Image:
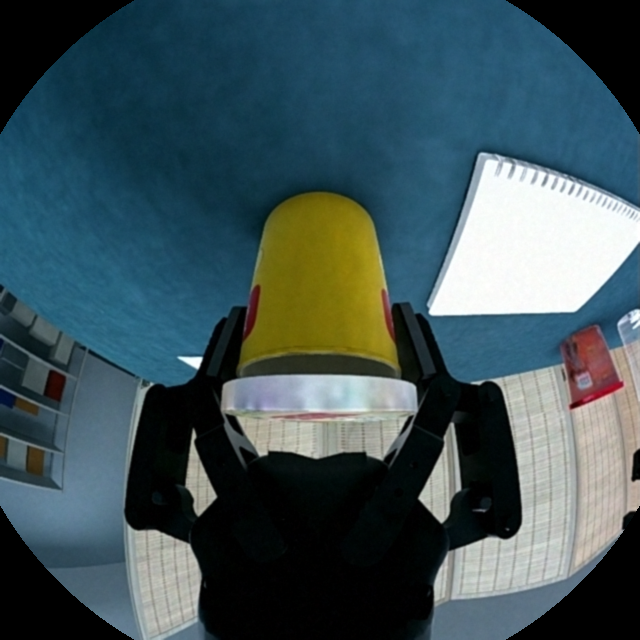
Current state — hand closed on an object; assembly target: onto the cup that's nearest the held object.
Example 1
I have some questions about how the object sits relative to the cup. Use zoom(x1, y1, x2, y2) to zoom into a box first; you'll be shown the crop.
zoom(120, 180, 440, 500)
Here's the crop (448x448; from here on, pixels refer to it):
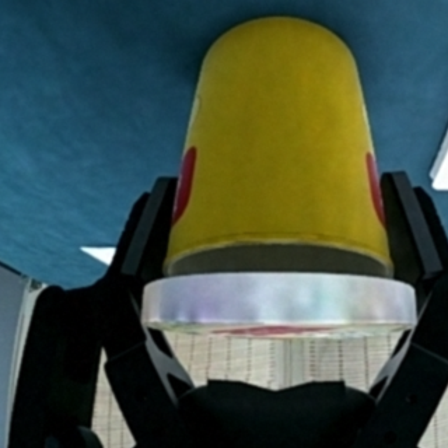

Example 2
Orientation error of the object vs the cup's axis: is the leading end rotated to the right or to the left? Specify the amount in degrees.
0°

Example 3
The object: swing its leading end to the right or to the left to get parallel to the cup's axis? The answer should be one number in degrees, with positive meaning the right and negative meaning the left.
0

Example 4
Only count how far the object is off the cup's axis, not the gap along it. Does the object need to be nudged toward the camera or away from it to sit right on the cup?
Away from it

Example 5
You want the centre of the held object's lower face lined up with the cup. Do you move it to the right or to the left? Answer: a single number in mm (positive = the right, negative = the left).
-0.3

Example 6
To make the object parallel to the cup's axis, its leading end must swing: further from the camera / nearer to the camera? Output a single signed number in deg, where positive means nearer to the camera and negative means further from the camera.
-5

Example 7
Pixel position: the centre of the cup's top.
(278, 285)

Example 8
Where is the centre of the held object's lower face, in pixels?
(279, 301)

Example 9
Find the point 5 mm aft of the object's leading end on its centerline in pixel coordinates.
(279, 319)

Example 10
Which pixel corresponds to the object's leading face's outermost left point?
(152, 296)

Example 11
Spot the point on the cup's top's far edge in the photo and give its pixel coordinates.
(278, 308)

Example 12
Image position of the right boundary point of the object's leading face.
(406, 298)

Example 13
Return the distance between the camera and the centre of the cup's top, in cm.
10.5 cm

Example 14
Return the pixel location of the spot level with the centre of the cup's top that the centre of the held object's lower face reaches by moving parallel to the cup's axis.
(279, 277)
